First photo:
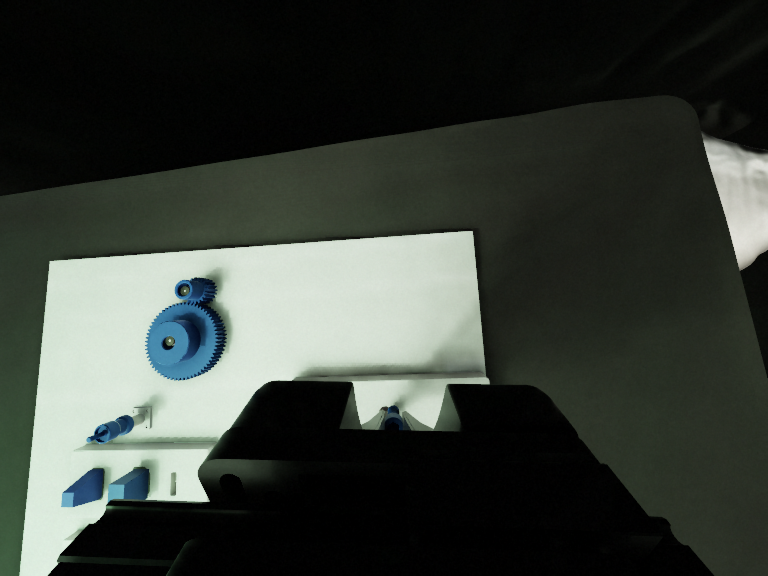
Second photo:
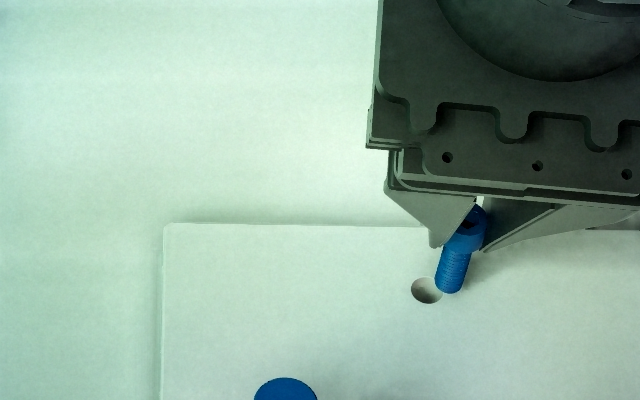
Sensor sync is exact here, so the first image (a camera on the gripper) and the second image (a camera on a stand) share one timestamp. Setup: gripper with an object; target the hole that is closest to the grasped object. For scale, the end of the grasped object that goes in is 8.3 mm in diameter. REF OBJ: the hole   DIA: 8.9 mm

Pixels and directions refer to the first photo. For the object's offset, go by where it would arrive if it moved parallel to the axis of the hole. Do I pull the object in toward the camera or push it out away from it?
Push it out away from the camera, 2.7 mm.
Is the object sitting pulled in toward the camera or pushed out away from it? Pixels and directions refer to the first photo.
Pulled in toward the camera, 2.7 mm.
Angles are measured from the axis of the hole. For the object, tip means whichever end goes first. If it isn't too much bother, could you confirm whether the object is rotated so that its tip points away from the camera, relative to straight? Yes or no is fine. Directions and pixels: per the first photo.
Yes
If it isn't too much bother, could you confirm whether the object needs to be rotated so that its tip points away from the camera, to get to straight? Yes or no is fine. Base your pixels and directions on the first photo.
No
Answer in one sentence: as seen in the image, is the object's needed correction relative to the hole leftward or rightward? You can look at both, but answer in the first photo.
Its needed correction is leftward.
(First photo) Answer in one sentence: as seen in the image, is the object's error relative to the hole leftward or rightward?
Its error is rightward.
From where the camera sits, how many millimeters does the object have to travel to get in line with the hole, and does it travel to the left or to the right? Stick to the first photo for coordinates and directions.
5.5 mm, to the left
